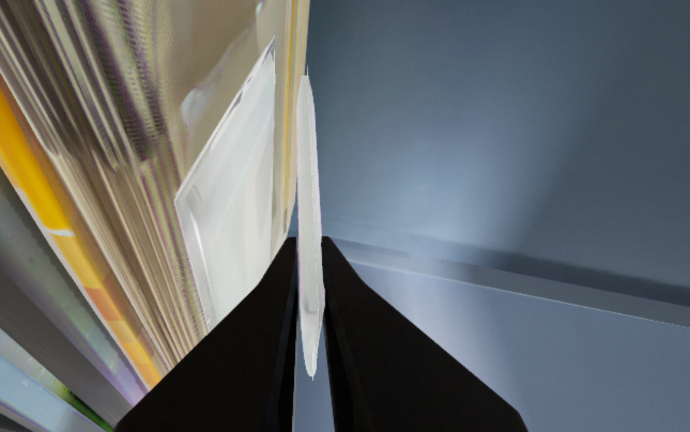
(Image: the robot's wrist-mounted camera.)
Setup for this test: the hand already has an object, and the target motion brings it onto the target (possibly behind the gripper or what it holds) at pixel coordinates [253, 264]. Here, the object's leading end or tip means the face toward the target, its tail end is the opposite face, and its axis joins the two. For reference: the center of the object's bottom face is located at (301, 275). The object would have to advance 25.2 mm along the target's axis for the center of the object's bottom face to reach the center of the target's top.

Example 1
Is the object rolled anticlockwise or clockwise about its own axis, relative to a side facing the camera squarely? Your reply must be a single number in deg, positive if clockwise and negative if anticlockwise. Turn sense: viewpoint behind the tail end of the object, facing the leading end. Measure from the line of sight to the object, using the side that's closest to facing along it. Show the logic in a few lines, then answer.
Across its leading end, its midline runs from (299, 208) to (303, 359)
Square to the camera, that would run from (298, 200) to (303, 357)
So it's rolled about 19° clockwise
So: +19
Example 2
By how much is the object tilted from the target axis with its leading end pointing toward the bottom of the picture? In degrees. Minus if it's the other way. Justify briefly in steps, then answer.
Leading end at (301, 275)
10 mm back along its center line: (318, 274)
If it were straight, that would be at (318, 278)
The difference has a component of 4.0 px toward the top of the picture
At about 1.78 px/mm, that's 4.0 / 1.78 = 2.2 mm
Its tail end leans asin(2.2 / 10) = 13° that way, so its leading end points toward the bottom of the picture
So: +13
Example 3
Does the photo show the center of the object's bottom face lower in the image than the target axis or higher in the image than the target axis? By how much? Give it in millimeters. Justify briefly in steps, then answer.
Leading end at (301, 275), target at (253, 264)
Gap along the axis ≈ 25.2 mm
Pushed straight on, it lands at (258, 267)
Its miss has a component of 1.4 px toward the bottom of the picture
Scale that way ≈ 1.84 px/mm
Offset = 1.4 / 1.84 = 0.8 mm
So: Lower, 0.8 mm
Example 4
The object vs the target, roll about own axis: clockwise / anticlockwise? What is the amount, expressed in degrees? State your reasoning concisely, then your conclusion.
Across its leading end, its midline runs from (299, 208) to (303, 359)
Matched to the target, that would run from (300, 217) to (302, 354)
So it's rolled about 12° anticlockwise
So: Anticlockwise, 12 degrees
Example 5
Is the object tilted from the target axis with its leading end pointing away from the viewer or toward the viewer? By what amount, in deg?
0 degrees
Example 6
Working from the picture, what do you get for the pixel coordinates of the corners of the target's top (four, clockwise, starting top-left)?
(277, 57), (270, 283), (238, 402), (201, 206)
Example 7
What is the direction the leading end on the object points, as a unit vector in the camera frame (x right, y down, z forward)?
[-1.00, 0.03, 0.00]
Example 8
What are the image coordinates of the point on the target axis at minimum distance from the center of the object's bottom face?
(300, 273)
